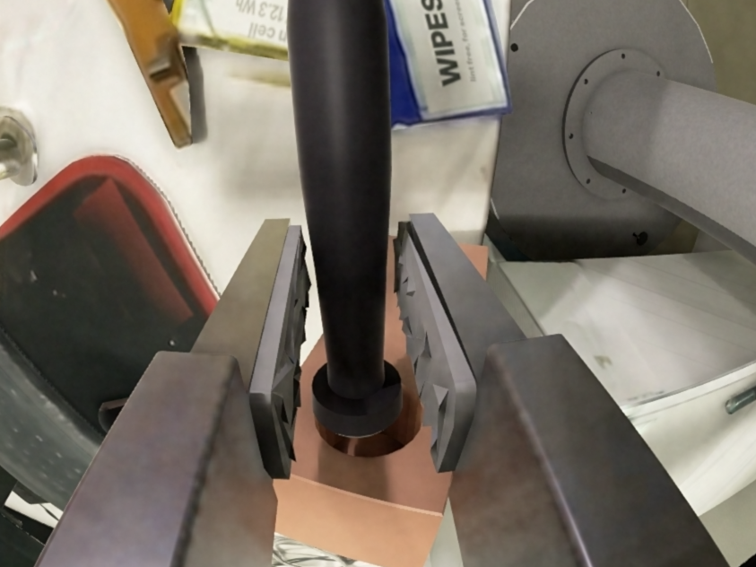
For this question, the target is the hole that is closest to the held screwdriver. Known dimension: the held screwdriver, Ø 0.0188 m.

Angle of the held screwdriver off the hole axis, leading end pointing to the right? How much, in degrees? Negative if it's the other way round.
1
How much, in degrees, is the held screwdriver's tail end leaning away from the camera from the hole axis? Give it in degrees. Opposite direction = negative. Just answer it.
1
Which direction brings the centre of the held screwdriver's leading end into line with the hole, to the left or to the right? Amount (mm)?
Right, 2.3 mm
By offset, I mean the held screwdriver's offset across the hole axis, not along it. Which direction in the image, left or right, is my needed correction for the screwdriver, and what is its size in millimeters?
Right, 2.3 mm
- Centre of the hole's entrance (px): x=368, y=413
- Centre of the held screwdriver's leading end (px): x=357, y=408
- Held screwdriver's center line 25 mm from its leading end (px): x=353, y=317
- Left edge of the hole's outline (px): x=314, y=413
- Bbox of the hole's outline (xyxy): [313, 375, 423, 457]
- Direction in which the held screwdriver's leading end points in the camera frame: [0.06, 0.94, 0.33]
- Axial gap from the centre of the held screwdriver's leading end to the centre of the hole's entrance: 2.6 mm
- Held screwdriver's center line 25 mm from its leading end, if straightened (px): x=355, y=319
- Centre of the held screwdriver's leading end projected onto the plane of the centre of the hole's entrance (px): x=358, y=416
